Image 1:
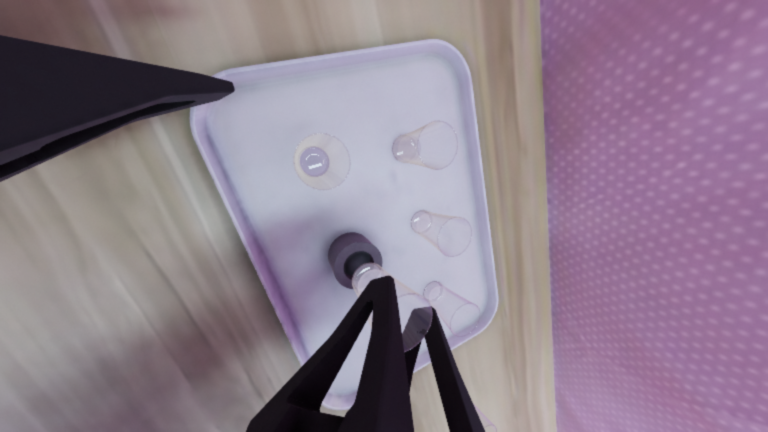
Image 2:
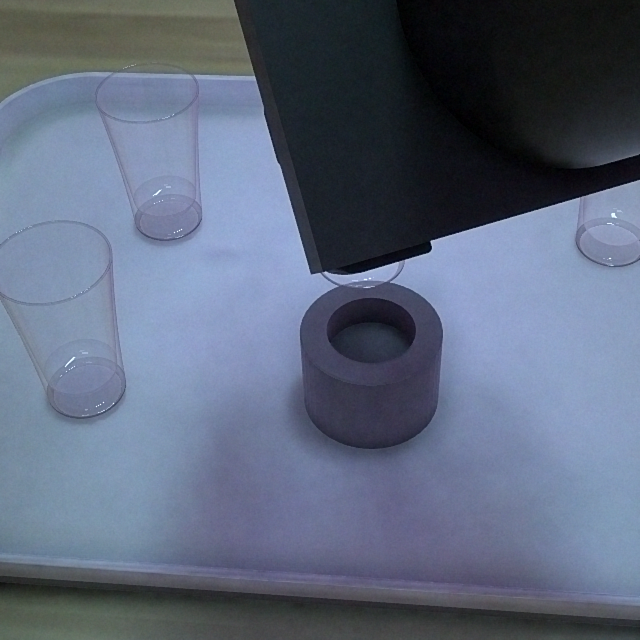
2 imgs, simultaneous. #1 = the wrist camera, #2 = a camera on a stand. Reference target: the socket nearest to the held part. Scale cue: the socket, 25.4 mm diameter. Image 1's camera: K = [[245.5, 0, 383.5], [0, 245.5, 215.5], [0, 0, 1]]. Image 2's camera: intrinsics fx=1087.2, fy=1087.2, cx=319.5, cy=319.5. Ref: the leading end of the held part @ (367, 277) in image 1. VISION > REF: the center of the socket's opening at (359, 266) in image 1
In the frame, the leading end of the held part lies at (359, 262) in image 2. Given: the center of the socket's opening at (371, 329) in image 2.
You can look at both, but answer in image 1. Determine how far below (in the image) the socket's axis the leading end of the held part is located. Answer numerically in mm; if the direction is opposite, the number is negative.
-2.7
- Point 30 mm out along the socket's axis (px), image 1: (371, 283)
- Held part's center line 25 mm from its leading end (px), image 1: (381, 295)
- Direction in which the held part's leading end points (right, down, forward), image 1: [-0.40, -0.20, 0.89]
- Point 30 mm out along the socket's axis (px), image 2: (371, 251)
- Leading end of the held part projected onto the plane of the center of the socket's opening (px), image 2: (360, 331)
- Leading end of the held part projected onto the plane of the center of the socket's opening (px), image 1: (357, 263)
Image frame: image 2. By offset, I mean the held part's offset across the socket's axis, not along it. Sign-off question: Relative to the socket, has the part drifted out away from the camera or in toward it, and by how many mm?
In toward the camera, 0.6 mm
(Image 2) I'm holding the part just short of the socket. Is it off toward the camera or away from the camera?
It's off toward the camera.
